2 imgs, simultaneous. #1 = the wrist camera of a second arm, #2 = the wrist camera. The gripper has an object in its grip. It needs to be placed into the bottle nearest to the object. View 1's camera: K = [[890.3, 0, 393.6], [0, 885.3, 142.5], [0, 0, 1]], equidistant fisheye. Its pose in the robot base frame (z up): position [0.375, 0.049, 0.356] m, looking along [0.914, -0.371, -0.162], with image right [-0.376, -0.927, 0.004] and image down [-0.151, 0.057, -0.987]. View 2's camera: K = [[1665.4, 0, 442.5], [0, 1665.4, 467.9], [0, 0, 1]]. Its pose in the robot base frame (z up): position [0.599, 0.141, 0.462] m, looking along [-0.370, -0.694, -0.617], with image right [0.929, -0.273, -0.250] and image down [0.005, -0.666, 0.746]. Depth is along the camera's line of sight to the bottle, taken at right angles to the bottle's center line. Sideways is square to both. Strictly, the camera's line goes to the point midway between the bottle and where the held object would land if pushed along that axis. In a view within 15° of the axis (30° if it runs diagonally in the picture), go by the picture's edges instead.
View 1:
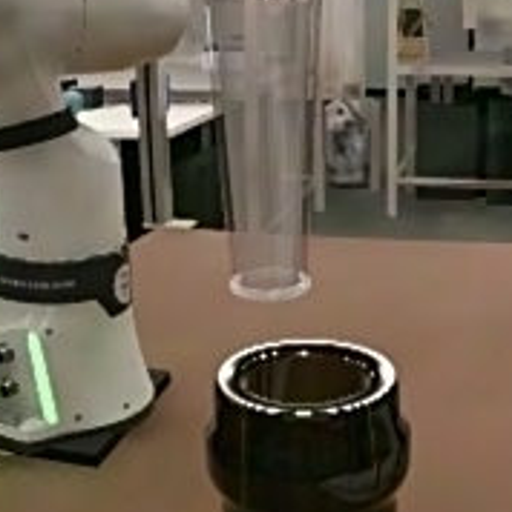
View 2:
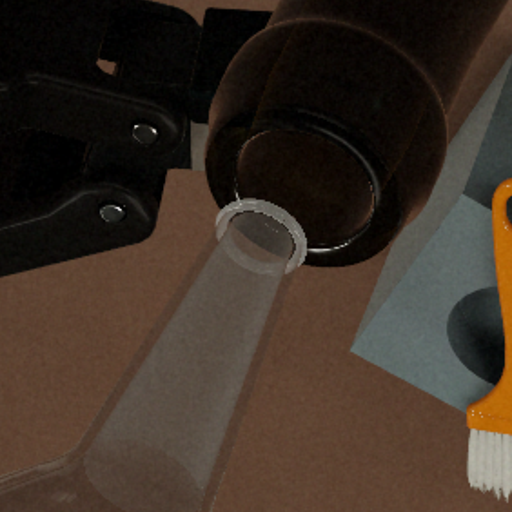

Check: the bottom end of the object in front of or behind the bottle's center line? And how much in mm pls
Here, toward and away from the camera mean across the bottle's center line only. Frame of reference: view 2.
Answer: In front, 4 mm
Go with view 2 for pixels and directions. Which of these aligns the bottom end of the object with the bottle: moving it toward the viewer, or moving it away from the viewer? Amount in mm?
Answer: Away, 4 mm
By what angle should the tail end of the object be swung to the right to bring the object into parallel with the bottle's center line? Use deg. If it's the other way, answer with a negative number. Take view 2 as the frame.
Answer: +1
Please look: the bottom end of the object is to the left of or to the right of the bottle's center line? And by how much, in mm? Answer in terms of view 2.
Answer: Left, 2 mm
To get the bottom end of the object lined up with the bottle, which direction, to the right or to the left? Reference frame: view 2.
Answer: Right
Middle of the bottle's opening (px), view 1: (305, 374)
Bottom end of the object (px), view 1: (270, 289)
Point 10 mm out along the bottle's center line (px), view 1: (304, 314)
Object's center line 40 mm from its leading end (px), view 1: (262, 20)
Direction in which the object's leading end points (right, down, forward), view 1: [0.00, 0.99, 0.17]
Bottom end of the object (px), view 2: (263, 233)
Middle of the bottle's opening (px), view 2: (302, 191)
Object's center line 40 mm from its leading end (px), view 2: (149, 462)
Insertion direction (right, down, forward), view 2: [0.25, -0.75, 0.62]
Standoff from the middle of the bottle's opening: 14 mm
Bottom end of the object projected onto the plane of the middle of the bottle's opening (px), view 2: (297, 162)
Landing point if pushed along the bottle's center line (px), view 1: (273, 375)
